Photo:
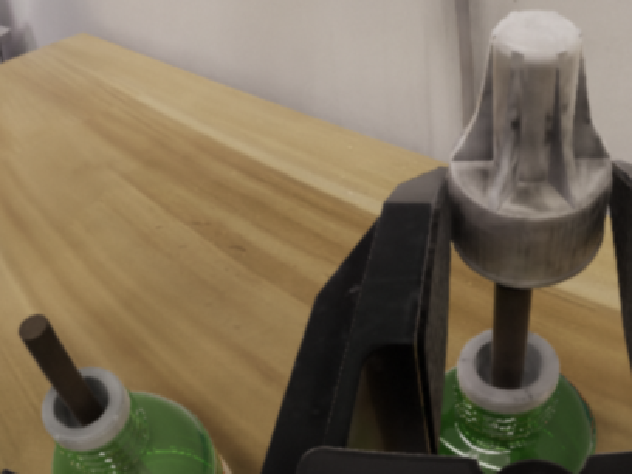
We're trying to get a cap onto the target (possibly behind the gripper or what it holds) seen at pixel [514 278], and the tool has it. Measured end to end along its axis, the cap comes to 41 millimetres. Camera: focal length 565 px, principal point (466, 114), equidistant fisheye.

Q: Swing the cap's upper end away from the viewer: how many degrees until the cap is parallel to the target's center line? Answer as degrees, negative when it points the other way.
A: 14
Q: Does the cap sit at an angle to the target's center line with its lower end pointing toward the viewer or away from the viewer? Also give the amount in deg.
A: Away, 14°
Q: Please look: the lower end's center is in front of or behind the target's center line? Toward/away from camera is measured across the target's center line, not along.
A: Behind
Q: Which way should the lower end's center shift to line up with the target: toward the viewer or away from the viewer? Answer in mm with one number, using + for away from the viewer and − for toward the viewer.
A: -7.7
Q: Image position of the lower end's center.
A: (526, 224)
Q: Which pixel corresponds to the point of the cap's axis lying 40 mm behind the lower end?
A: (536, 33)
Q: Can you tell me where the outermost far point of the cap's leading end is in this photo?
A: (530, 169)
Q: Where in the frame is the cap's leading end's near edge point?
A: (522, 289)
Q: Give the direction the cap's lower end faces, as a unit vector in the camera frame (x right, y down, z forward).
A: [0.04, 0.77, 0.64]
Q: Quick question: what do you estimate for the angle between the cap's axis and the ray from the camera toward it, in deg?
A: 39°
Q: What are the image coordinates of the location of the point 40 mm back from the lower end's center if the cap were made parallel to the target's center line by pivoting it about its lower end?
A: (540, 7)
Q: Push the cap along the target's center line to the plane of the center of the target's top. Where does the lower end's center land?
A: (524, 251)
